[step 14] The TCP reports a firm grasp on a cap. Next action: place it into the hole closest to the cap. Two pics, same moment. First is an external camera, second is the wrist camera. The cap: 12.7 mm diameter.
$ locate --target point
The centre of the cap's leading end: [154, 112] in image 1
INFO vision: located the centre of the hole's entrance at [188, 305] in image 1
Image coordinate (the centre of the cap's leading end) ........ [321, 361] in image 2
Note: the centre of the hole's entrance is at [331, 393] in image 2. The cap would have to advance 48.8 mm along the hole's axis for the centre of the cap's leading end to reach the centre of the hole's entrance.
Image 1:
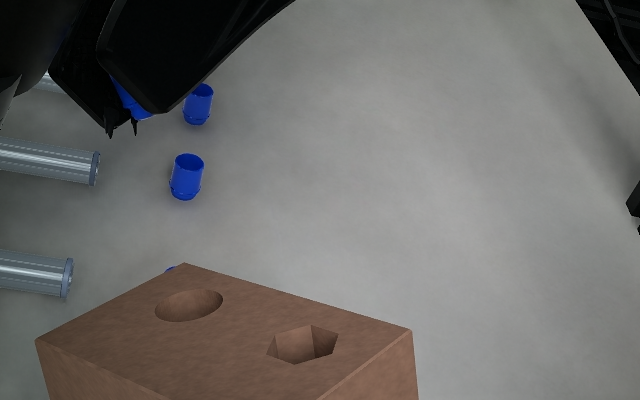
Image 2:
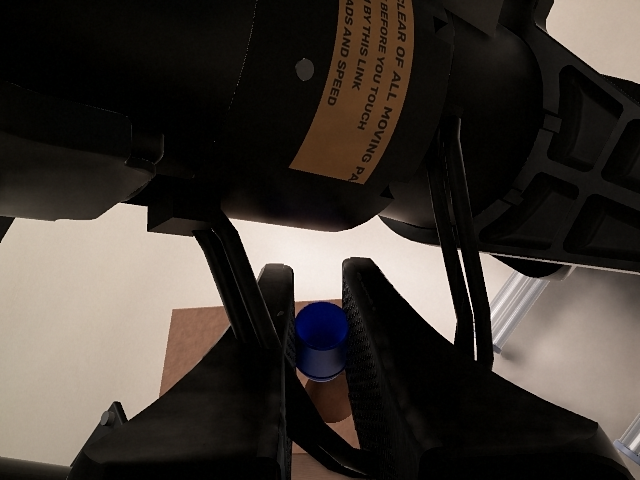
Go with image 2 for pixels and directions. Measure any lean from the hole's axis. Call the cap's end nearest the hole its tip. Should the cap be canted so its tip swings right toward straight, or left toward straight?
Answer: Right

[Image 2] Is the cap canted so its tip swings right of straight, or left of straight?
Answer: Left

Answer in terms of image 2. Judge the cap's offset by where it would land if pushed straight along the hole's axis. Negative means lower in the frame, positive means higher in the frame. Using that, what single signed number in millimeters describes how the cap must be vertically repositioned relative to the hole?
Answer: +5.8 mm
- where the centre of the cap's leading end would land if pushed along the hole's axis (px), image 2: [352, 411]
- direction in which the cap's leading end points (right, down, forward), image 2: [-0.01, 0.63, 0.78]

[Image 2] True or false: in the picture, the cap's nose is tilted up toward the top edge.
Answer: False
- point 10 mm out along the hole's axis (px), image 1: [181, 269]
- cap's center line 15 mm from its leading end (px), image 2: [322, 328]
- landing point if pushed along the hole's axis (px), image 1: [189, 290]
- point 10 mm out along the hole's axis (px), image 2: [325, 384]
